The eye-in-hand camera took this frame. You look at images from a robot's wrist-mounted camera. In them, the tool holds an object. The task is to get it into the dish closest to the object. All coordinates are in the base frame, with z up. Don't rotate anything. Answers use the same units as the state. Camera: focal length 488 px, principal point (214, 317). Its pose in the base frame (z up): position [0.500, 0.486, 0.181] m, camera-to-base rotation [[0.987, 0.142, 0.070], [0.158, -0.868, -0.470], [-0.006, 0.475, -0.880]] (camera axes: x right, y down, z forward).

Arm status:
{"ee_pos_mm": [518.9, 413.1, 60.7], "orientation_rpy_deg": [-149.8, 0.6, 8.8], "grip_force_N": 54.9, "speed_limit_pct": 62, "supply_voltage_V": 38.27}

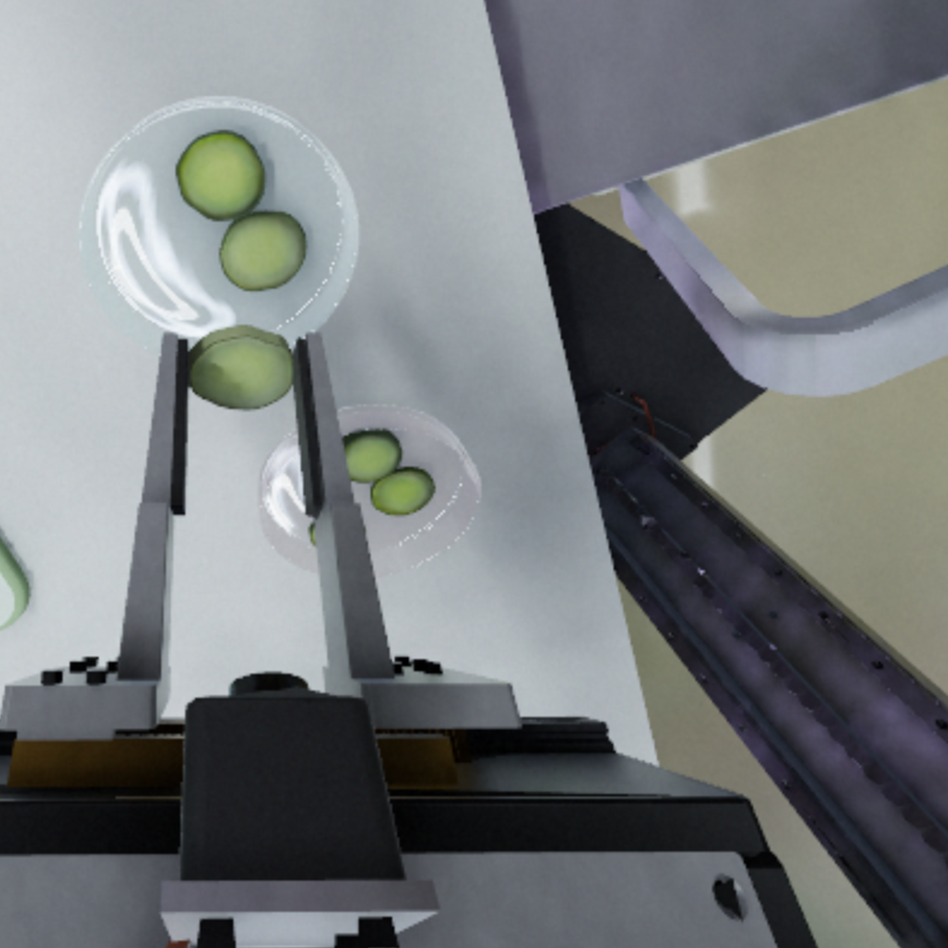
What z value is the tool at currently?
60.7

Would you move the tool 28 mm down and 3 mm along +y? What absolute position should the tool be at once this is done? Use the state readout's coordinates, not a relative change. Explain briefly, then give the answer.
Now at [518.9, 413.1, 60.7]
Move by [0.0, 3.0, -28.0]
x: 518.9 + 0.0 = 518.9
y: 413.1 + 3.0 = 416.1
z: 60.7 - 28.0 = 32.7
Final answer: [518.9, 416.1, 32.7]
